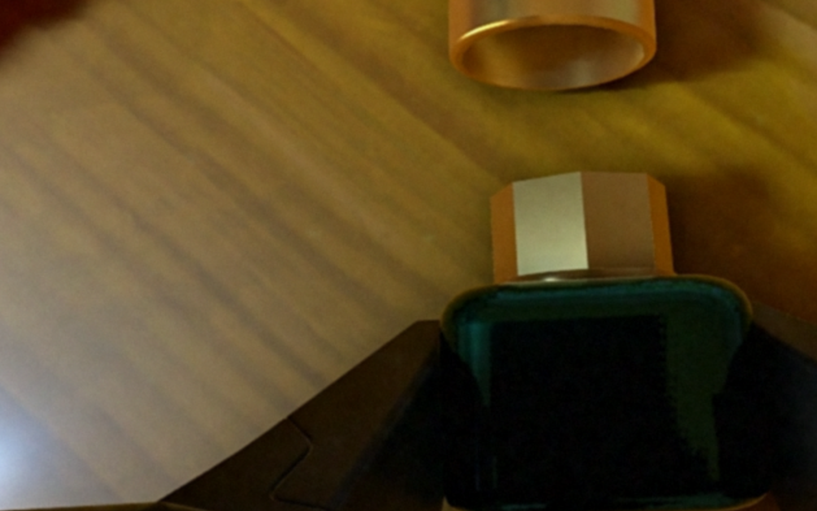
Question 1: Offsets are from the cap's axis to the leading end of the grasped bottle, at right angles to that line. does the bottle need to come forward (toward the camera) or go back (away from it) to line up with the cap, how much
forward, 2.9 mm

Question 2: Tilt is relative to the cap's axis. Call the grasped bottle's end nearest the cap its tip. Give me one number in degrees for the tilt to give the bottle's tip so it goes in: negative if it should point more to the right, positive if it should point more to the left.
-1.6°

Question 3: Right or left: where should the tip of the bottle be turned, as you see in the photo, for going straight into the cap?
right

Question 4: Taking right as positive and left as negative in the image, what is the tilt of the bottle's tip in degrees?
-1.6°

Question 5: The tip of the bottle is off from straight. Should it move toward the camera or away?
toward

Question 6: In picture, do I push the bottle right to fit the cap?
No

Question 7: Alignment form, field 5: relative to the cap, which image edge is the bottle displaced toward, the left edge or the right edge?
Right edge

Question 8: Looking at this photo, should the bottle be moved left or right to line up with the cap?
It should be moved left.
